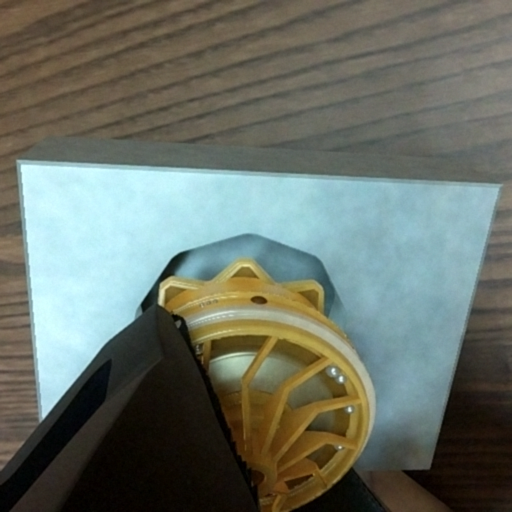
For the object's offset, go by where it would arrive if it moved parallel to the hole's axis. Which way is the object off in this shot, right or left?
It's off to the left.
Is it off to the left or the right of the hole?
left
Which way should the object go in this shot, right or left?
It should go right.
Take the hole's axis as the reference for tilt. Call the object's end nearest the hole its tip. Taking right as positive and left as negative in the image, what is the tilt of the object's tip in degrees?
2°
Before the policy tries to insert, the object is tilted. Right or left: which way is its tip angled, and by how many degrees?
Right, 2 degrees
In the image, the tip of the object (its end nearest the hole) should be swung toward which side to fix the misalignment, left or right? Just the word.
left
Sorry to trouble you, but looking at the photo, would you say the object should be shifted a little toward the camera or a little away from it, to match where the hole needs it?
toward
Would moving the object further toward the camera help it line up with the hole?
Yes
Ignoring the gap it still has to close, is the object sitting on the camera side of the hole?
No
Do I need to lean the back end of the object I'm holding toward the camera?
Yes.
